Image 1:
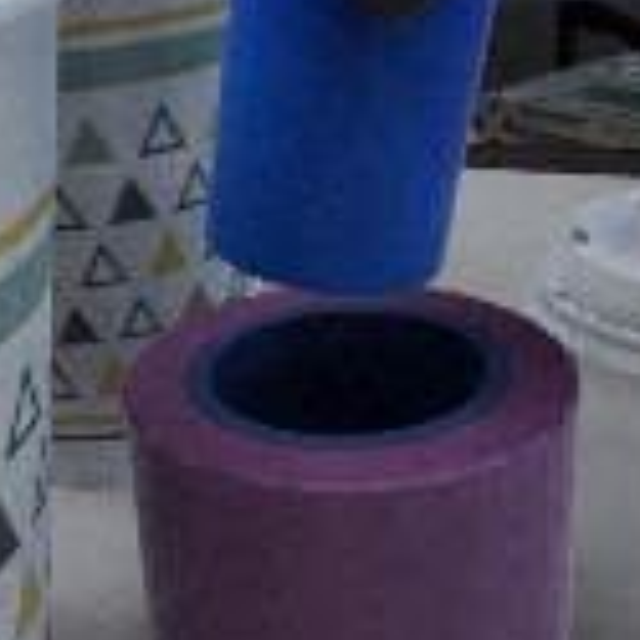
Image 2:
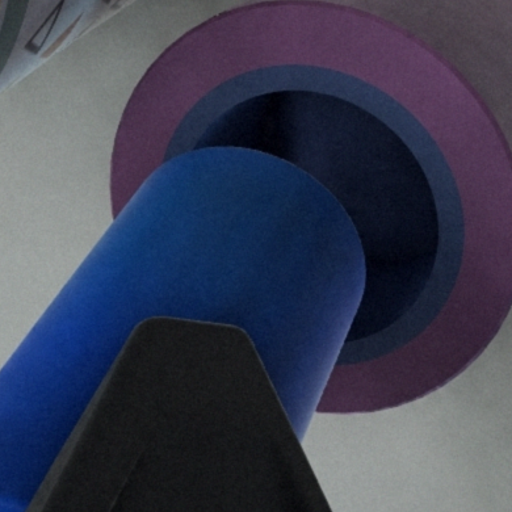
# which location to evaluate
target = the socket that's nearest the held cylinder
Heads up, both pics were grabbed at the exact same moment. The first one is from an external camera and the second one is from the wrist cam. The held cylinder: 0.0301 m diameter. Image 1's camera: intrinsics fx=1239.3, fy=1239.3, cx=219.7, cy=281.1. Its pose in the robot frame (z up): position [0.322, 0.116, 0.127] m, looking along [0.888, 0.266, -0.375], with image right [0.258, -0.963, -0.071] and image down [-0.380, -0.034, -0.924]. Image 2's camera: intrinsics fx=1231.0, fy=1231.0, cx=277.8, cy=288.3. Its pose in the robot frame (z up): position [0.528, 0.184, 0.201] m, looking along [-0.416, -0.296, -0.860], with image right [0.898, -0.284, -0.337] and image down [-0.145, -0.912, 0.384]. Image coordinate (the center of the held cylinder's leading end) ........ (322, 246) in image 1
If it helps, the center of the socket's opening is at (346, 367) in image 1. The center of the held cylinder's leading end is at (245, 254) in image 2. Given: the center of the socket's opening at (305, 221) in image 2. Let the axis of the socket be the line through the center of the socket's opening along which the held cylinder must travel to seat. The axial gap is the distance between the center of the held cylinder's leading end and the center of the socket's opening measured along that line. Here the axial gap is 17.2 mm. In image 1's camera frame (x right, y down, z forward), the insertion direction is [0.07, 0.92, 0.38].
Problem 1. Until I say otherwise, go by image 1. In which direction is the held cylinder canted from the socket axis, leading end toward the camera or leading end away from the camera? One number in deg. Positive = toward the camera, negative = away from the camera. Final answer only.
-2

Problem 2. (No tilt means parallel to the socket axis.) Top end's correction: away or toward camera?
away

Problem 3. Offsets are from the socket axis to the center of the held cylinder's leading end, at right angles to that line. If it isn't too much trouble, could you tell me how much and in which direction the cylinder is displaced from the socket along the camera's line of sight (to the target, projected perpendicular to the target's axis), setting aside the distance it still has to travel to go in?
1 mm toward the camera
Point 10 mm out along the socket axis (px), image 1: (343, 296)

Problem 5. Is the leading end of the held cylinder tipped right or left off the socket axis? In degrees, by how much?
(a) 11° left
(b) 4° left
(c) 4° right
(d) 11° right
a

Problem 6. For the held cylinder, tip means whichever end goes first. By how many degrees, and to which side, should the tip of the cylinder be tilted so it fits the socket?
11° to the right
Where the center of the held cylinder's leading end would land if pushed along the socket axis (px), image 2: (292, 208)
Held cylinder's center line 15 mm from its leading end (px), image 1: (341, 130)

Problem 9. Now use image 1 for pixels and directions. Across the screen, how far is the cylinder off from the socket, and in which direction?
2 mm to the left

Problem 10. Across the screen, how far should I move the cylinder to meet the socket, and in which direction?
2 mm to the right
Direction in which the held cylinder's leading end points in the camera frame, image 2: [0.27, -0.55, 0.79]
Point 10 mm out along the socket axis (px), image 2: (279, 248)
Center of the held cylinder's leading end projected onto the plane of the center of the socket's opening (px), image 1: (328, 370)
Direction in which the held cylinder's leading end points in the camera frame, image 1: [-0.11, 0.90, 0.41]
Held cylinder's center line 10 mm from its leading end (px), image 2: (219, 300)

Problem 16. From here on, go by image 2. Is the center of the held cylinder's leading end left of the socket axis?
Yes
